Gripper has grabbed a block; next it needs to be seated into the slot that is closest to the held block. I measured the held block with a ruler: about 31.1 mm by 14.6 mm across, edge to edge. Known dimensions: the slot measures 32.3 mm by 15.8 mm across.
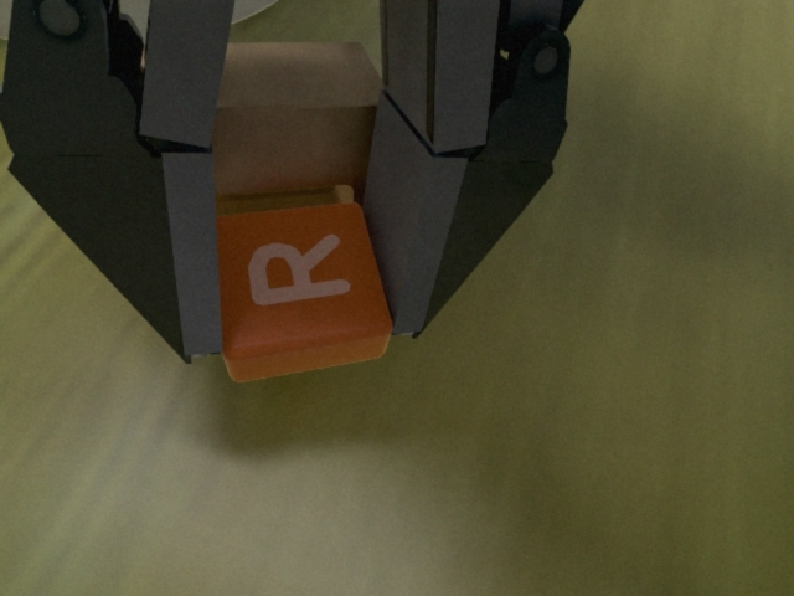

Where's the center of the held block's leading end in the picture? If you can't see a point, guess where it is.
(287, 225)
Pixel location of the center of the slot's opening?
(282, 218)
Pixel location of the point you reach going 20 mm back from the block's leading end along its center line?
(302, 307)
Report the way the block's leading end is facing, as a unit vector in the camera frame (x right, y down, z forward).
[-0.24, -0.87, 0.44]
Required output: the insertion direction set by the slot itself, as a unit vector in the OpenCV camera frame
[-0.28, -0.72, 0.64]
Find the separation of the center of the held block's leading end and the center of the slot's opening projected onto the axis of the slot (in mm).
6.8
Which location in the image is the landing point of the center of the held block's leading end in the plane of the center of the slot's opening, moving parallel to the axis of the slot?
(282, 206)
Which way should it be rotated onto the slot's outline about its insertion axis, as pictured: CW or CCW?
CW
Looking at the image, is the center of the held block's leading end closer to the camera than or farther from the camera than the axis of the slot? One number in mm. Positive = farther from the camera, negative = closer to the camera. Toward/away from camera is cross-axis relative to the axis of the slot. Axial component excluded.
-3.3
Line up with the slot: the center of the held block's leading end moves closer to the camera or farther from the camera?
farther
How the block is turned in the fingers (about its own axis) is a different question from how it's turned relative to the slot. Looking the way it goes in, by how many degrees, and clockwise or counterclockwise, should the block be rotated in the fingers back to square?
It should be rotated 7° clockwise back to square.
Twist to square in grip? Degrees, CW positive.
+7°
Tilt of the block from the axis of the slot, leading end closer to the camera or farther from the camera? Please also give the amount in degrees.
15° closer
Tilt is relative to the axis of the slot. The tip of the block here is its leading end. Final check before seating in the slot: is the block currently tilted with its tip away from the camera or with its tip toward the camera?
It is tilted with its tip 15° toward the camera.
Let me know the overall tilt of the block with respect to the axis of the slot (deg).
15
